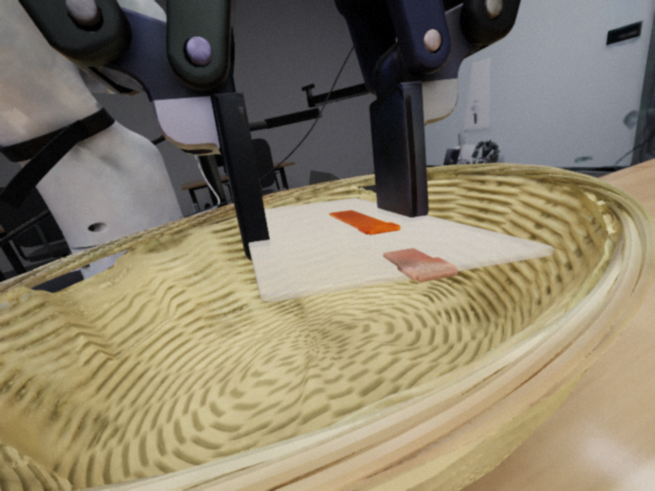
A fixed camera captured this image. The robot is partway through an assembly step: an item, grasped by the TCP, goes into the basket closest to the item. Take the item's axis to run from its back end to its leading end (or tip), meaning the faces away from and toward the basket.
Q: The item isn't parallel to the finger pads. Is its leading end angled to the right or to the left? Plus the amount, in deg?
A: Can't tell exactly from this view: somewhere between 25 deg left and 5 deg right. I'd look again from closer, or from another side.

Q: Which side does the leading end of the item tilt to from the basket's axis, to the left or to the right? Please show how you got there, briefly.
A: Leading end at [334, 226]
10 mm back along its center line: [332, 191]
If it were straight, that would be at [328, 192]
The difference has a component of 4.2 px to the right
At about 3.61 px/mm, that's 4.2 / 3.61 = 1.2 mm
Its back end leans asin(1.2 / 10) = 7° that way, so its leading end points to the left
Answer: Left

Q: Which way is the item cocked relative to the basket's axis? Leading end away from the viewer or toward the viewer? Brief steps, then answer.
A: If it were straight, the item would be seen about 73° from end-on
It's seen about 78° from end-on
Its back end leans 78 - 73 = 5° away from the viewer, so its leading end points toward the viewer
Answer: Toward

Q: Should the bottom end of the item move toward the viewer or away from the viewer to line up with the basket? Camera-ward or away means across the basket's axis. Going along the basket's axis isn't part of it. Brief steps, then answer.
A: Leading end at [334, 226], basket at [287, 234]
Gap along the axis ≈ 6.6 mm
Pushed straight in, it lands at [338, 247]
Its miss has a component of 23.3 px toward the viewer
Scale that way ≈ 0.97 px/mm
Offset = 23.3 / 0.97 = 24.0 mm
Answer: Away
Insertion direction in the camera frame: [0.19, 0.92, 0.34]
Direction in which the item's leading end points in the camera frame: [0.08, 0.96, 0.27]
